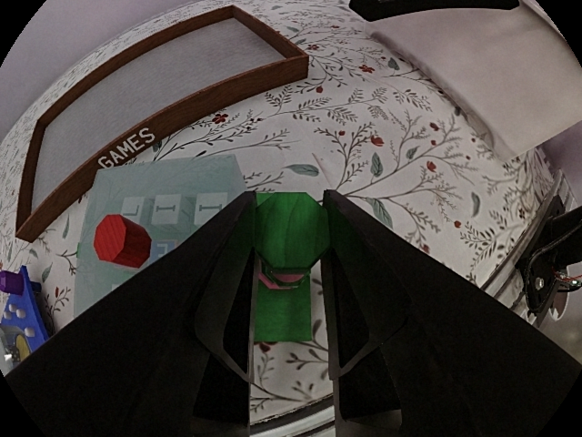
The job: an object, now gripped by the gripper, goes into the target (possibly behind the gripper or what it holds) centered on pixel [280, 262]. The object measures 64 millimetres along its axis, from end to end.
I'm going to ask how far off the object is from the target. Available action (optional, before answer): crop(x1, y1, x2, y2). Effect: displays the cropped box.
crop(210, 200, 320, 310)
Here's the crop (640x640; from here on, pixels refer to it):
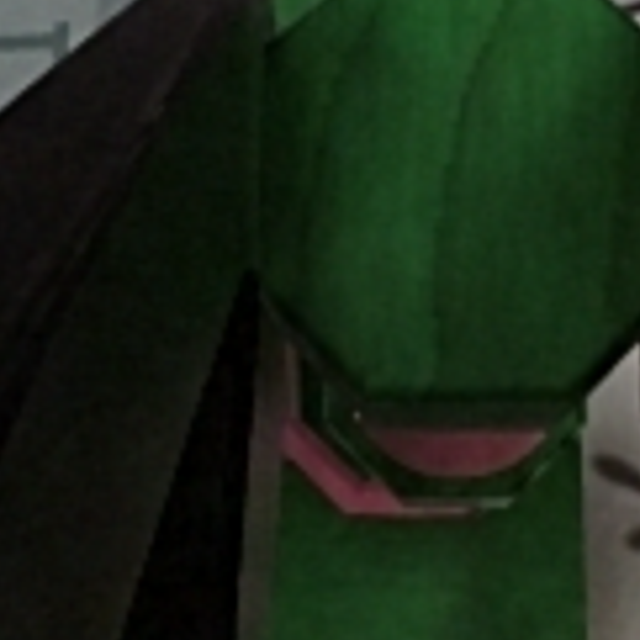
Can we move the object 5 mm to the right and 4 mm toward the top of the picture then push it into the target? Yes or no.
No. That move goes the wrong way. Swing the object's top 3.5° toward the bottom of the picture, pivoting on its lower end. Move the object 5 mm to the left and 4 mm toward the top of the picture. Then slide it straight in.
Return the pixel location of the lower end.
(455, 389)
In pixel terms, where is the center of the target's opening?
(411, 359)
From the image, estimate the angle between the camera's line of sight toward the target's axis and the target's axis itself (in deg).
7.5°
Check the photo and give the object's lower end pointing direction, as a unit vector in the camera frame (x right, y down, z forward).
[-0.02, 0.37, 0.93]
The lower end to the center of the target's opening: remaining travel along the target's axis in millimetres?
Hard to tell when looking along the axis: about 5 to 20 mm. A look from the side would settle it.
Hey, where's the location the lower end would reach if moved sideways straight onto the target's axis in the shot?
(406, 342)
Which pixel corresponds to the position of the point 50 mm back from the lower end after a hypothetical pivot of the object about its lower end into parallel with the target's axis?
(455, 295)
